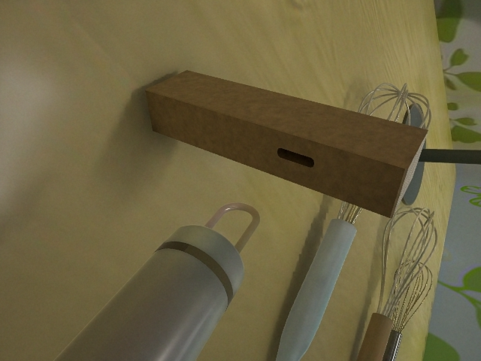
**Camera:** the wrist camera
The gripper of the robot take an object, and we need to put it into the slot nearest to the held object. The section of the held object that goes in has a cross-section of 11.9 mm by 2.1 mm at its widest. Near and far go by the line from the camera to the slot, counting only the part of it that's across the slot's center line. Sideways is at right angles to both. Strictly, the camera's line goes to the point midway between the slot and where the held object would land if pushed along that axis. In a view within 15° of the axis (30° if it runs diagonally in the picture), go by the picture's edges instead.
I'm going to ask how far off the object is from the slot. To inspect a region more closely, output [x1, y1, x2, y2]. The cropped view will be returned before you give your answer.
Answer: [120, 60, 370, 310]
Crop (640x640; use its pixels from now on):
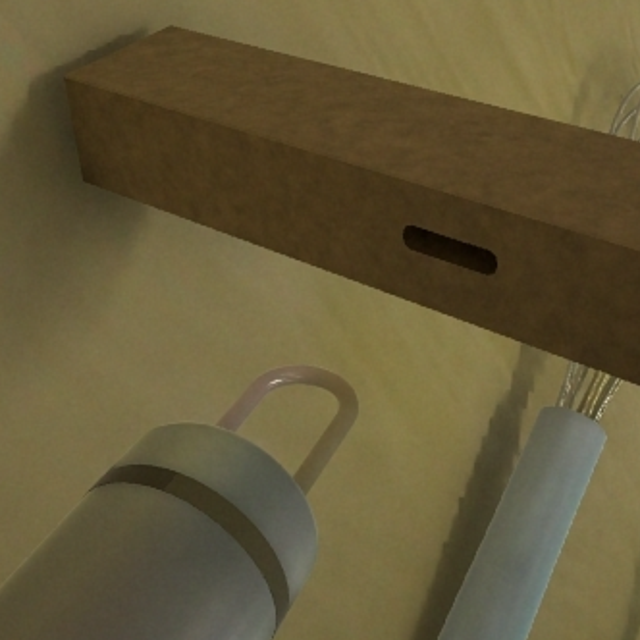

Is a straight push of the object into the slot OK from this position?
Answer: No. Tilt the object's back end 5° to the left and 7° away from the viewer, pivoting on its leading end. Shift the object 1.7 mm away from the viewer. Then push it straight in.

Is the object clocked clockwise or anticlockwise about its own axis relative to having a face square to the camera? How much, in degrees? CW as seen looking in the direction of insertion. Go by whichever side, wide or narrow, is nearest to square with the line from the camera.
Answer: 27° anticlockwise

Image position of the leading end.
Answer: (324, 371)

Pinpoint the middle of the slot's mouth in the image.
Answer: (448, 249)

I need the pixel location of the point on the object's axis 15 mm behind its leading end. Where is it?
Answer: (257, 461)

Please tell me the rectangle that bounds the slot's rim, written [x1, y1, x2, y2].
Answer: [402, 225, 497, 274]

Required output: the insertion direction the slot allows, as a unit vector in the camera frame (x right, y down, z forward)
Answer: [0.56, -0.51, 0.66]

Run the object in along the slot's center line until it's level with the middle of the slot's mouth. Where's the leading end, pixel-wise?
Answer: (454, 240)
